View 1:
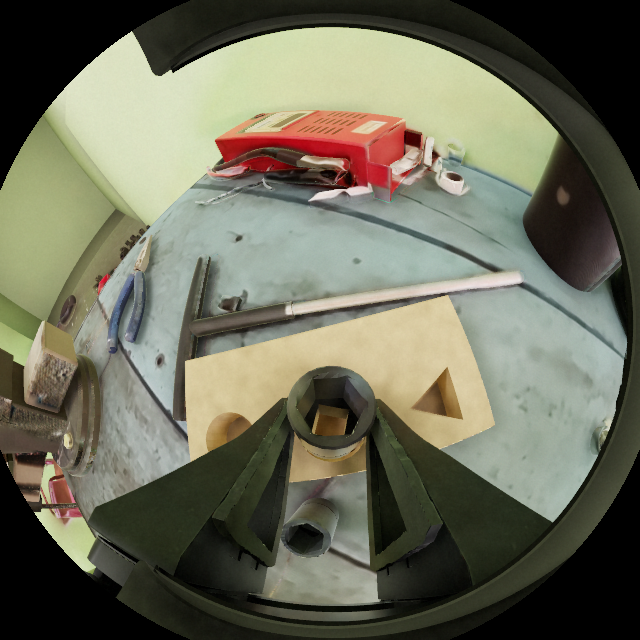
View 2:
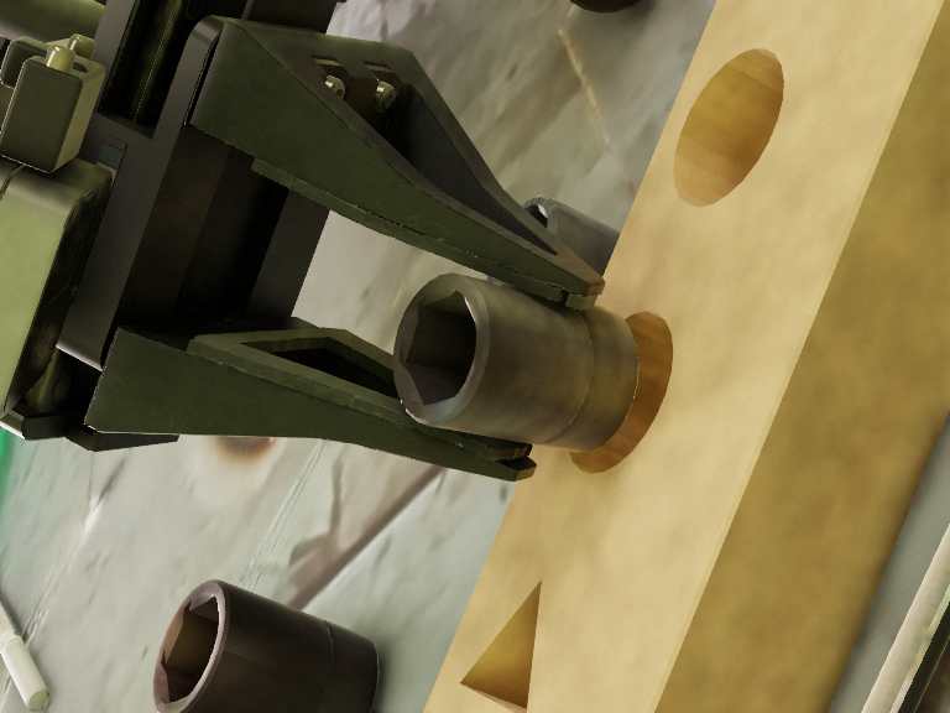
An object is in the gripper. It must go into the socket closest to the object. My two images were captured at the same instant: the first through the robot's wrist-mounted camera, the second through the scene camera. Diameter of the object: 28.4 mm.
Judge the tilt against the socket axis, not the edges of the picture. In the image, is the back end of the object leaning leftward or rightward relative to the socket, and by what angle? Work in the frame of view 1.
Rightward, 9°
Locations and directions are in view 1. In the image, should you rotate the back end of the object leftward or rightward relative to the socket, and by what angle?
Leftward, 9°
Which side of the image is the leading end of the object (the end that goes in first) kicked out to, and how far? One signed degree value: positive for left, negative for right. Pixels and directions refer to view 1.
9°
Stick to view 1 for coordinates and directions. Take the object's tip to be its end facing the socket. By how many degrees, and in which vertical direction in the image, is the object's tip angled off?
13° down
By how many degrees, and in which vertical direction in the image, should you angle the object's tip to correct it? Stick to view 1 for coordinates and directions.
13° up
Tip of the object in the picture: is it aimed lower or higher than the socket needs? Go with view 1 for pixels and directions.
lower
